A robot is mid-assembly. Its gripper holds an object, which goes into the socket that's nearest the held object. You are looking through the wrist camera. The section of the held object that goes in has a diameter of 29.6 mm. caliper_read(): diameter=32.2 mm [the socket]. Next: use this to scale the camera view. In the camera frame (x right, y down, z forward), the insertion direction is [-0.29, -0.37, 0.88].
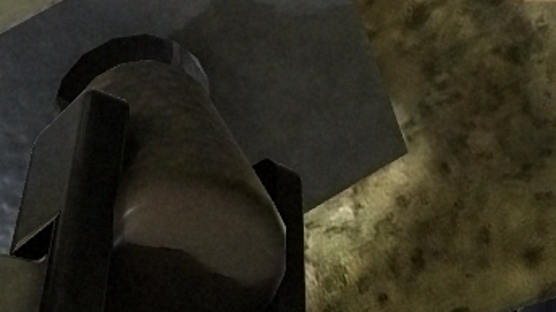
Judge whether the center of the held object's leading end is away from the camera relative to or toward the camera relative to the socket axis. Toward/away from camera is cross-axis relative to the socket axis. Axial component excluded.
away

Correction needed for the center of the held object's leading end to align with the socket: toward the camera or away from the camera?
toward
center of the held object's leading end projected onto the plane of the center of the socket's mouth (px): (136, 116)
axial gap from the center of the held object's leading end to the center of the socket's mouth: 1.9 mm
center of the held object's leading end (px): (138, 120)
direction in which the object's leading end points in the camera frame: [-0.24, -0.34, 0.91]

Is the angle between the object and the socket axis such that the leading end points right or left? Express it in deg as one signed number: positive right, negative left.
+2

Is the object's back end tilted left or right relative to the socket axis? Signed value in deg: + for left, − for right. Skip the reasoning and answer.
+2
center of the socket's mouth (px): (134, 108)
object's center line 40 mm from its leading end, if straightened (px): (197, 249)
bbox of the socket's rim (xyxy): [54, 35, 209, 175]

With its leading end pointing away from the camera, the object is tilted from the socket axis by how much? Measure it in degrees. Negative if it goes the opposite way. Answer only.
+3

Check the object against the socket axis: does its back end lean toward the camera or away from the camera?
toward
